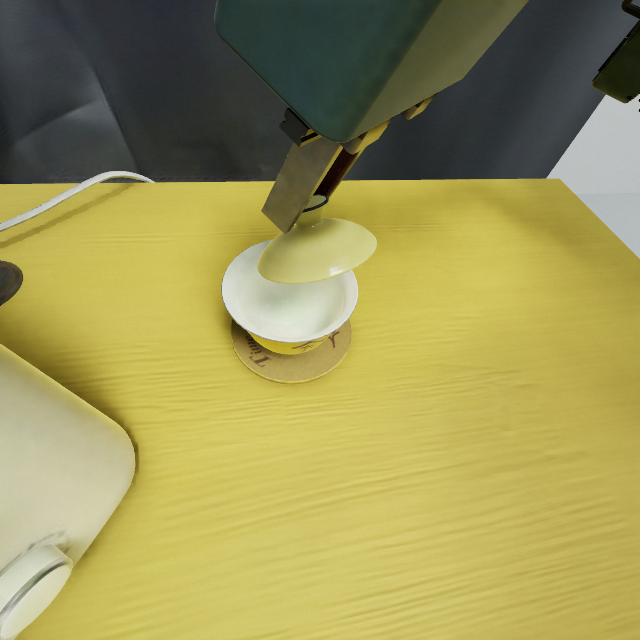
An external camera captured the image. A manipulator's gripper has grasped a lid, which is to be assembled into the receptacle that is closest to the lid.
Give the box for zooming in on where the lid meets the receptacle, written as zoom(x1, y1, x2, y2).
zoom(170, 150, 460, 440)
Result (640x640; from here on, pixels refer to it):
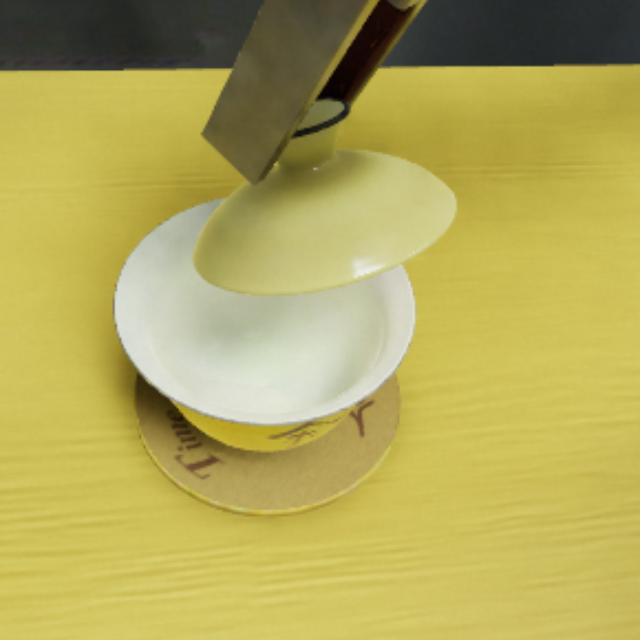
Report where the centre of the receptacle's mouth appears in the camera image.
(267, 295)
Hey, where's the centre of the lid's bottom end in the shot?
(322, 227)
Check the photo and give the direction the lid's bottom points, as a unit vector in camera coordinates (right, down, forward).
[0.21, 0.79, 0.57]
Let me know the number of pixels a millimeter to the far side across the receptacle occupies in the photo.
2.5
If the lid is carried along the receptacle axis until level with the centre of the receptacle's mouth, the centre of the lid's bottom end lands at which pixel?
(316, 283)
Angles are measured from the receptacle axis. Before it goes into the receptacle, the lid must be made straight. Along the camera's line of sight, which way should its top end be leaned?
Toward the camera
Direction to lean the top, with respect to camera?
Toward the camera.
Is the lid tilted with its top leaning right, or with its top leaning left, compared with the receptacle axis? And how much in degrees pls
left, 17.2 deg
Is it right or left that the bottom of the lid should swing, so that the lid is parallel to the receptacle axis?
left
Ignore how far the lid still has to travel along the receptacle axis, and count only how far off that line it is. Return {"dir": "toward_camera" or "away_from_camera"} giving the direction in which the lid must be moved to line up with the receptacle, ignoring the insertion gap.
{"dir": "toward_camera"}
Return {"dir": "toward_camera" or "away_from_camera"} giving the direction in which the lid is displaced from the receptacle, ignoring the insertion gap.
{"dir": "away_from_camera"}
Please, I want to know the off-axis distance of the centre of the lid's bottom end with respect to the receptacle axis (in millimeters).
15.8 mm
